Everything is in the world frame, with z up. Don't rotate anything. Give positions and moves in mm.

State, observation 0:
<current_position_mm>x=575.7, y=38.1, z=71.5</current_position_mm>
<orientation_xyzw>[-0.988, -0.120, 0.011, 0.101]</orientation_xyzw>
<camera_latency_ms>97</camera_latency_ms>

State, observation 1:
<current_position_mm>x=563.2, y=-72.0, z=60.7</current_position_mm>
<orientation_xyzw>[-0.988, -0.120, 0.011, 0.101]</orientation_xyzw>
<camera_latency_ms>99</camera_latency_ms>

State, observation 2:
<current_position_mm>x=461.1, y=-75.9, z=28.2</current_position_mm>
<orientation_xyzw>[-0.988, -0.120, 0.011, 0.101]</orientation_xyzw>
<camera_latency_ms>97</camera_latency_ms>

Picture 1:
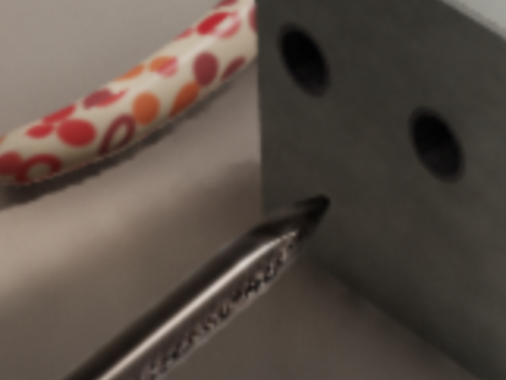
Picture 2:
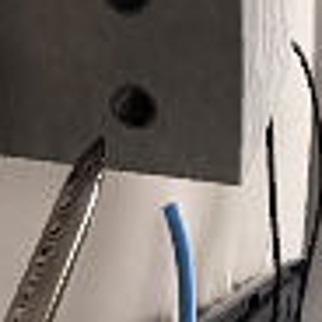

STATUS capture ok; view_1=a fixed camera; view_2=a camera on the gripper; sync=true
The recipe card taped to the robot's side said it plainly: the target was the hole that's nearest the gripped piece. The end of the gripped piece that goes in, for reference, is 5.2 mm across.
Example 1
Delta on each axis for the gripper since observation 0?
x=-114.6, y=-114.0, z=-43.3
